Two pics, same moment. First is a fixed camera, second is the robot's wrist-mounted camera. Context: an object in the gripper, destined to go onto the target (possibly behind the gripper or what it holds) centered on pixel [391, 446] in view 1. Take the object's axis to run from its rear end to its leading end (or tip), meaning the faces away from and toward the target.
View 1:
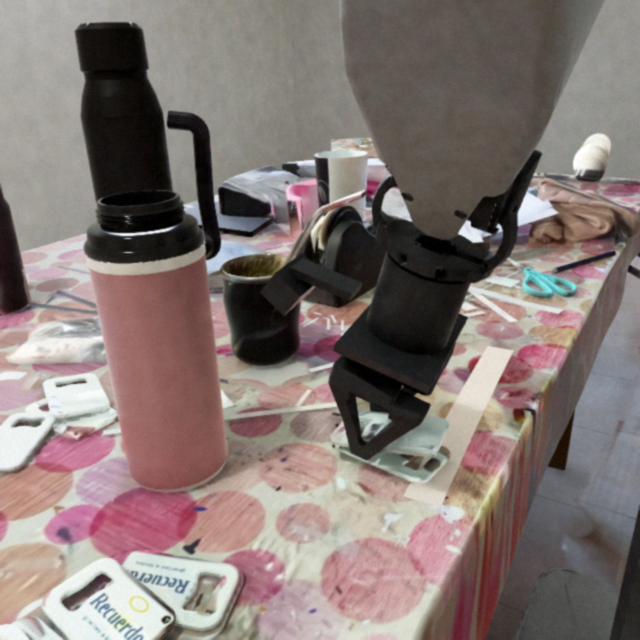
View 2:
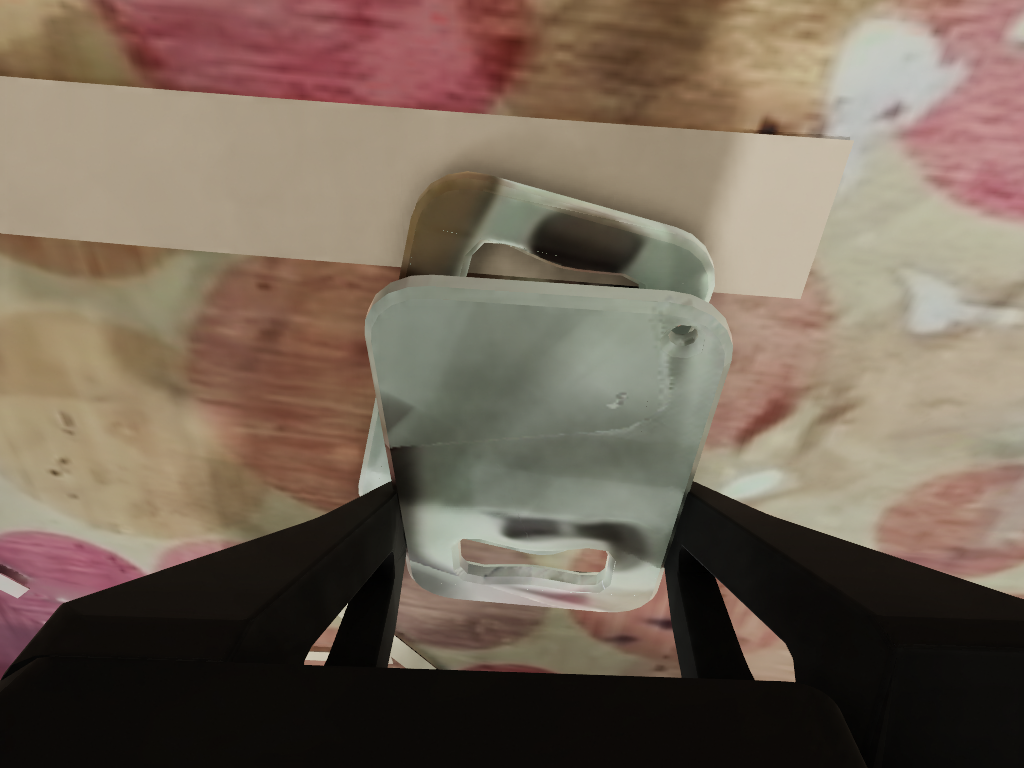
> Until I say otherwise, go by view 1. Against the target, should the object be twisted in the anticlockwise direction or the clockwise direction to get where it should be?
clockwise
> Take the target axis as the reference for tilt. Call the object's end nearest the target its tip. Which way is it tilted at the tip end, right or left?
right
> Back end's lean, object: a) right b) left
b
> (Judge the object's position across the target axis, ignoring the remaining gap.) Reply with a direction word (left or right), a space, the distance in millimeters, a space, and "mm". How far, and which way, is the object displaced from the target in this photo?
left 2 mm
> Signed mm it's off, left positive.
2 mm
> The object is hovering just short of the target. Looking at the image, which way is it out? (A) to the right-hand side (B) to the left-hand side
B
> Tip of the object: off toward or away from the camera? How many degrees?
Toward, 3°
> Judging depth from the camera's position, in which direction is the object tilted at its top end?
Away from the camera's position
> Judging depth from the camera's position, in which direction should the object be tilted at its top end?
Toward the camera's position
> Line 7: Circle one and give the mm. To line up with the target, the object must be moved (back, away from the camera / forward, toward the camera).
Back, away from the camera, 5 mm
